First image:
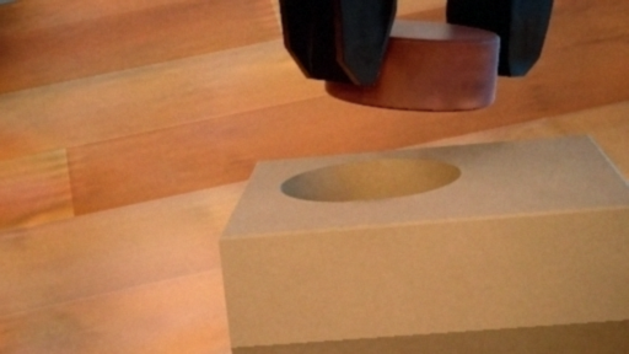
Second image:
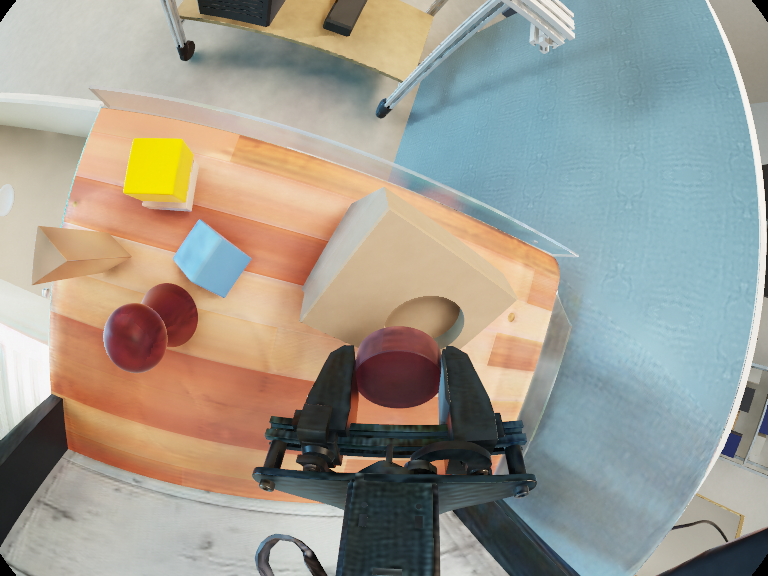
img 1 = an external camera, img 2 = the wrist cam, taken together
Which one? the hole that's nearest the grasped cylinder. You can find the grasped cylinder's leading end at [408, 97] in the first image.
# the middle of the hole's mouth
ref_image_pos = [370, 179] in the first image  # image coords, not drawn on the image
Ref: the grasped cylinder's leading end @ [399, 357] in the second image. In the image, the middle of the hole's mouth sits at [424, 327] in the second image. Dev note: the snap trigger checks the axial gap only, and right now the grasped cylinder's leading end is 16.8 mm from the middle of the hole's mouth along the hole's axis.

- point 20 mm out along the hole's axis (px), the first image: [362, 95]
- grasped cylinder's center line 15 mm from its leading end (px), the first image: [413, 35]
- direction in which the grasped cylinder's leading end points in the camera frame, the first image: [-0.06, 0.97, 0.23]
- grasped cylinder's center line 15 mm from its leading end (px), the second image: [398, 380]
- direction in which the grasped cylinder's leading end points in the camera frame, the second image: [0.05, -0.53, 0.84]
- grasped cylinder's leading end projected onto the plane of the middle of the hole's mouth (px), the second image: [395, 333]
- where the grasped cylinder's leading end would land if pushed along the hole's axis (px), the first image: [414, 165]

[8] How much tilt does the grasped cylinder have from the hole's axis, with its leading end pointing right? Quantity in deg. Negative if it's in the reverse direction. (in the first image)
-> -8.9

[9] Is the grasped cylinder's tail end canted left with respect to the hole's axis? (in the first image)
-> no

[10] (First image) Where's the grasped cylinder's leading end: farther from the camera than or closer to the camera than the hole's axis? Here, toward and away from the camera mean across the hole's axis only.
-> farther

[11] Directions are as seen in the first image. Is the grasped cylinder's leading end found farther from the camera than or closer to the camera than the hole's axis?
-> farther
